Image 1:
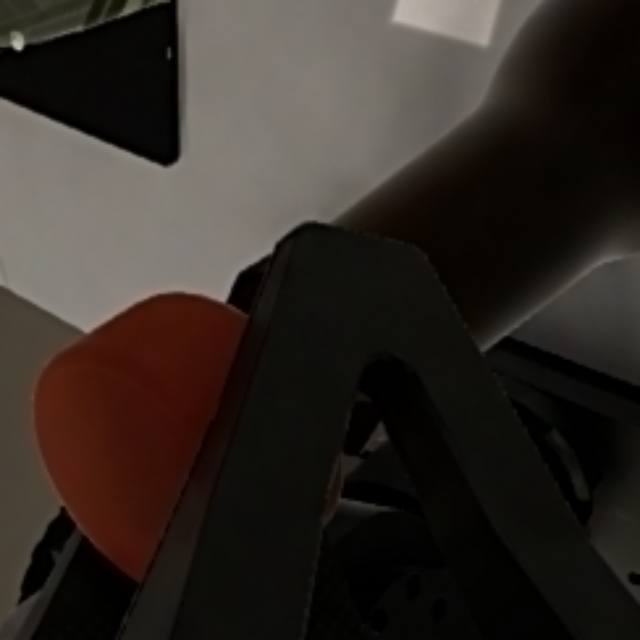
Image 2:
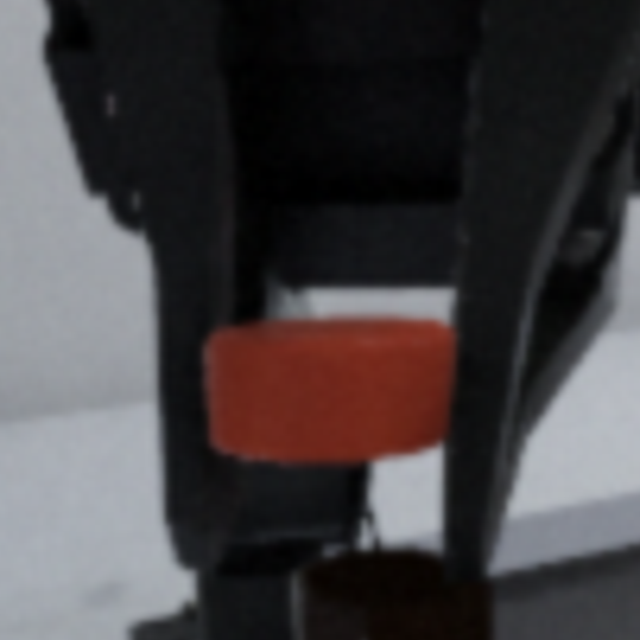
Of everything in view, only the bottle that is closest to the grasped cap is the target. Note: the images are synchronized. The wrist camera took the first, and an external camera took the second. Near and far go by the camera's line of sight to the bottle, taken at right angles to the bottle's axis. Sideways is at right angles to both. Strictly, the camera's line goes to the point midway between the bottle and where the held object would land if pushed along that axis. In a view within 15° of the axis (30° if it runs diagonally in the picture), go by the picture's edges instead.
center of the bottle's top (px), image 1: (297, 364)
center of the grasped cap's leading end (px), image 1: (229, 415)
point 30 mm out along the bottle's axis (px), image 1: (110, 494)
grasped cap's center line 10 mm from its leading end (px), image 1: (162, 465)
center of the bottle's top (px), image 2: (388, 575)
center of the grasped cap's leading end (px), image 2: (330, 441)
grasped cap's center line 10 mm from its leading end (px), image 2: (327, 360)
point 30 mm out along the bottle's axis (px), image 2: (380, 337)
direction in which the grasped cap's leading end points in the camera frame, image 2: [0.06, 0.98, 0.19]
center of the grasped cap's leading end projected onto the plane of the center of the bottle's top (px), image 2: (335, 573)
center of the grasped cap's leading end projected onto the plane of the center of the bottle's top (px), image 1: (331, 343)
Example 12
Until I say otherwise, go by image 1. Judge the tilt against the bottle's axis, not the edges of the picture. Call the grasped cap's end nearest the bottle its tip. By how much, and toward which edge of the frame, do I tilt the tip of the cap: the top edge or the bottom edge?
2° toward the bottom edge
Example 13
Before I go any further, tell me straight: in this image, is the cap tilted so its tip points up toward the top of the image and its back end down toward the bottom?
Yes
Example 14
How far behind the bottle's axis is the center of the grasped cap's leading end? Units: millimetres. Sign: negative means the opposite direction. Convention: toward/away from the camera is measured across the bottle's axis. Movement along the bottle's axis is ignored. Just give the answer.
-6.8
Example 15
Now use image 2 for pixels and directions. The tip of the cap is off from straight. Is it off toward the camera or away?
toward
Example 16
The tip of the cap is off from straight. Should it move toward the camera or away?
away
